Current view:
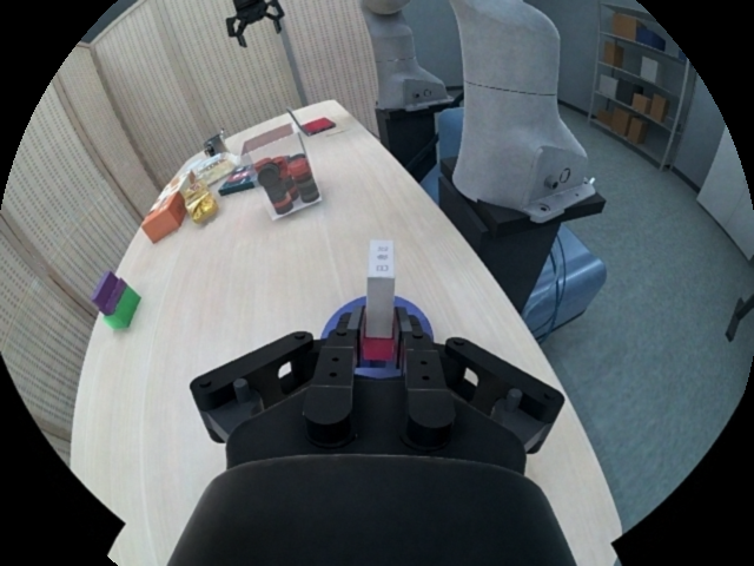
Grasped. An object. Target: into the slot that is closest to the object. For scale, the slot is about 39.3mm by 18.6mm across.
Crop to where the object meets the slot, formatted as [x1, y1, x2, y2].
[270, 200, 470, 400]
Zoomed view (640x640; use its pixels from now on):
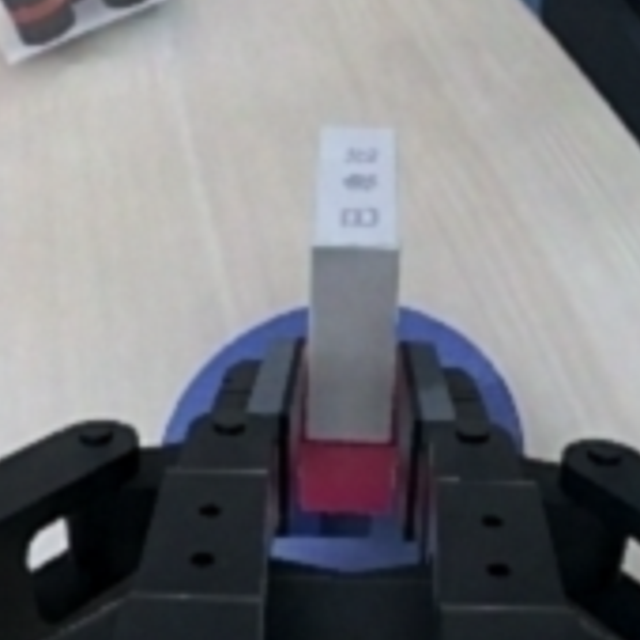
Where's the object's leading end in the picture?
(347, 436)
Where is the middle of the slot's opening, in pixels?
(334, 453)
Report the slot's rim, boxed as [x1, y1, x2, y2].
[282, 375, 381, 538]
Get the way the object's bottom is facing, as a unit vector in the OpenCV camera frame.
[-0.02, 0.76, 0.65]
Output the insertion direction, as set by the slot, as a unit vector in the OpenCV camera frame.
[0.16, 0.61, 0.77]
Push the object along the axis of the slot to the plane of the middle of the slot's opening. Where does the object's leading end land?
(353, 452)
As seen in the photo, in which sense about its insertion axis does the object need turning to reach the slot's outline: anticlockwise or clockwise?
clockwise
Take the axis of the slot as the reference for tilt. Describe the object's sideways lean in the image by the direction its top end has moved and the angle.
Right, 13°
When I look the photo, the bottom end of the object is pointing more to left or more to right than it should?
left
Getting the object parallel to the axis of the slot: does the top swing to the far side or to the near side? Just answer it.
near side
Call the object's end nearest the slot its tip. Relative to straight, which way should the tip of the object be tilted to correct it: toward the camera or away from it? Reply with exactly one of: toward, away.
away
